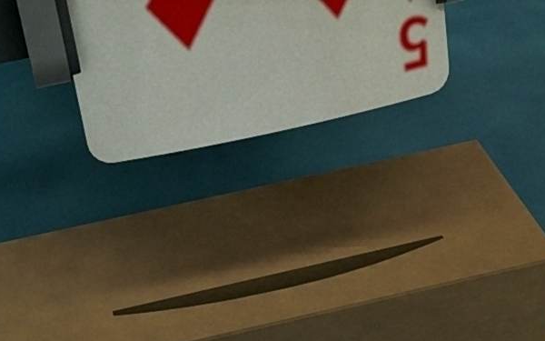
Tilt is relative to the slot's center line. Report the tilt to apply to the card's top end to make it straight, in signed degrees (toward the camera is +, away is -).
+16°
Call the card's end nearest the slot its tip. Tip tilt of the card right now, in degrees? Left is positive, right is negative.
-4°
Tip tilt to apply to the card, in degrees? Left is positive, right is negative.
+4°
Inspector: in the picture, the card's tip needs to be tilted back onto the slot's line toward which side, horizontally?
Left
